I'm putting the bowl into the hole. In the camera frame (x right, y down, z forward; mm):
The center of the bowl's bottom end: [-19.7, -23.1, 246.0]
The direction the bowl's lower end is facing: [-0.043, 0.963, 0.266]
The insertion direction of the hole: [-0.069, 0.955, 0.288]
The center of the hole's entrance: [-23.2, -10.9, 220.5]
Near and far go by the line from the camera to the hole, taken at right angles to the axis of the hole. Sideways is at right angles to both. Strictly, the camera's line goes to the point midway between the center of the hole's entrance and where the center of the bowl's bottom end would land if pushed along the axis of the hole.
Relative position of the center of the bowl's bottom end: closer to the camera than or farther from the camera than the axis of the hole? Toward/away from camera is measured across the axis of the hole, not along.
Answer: Farther
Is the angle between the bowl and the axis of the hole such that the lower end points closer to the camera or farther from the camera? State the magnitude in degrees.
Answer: Closer, 1.4°
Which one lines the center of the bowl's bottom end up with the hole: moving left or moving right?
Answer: Left
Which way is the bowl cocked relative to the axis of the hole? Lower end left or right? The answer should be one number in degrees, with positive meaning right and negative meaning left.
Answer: 1.4
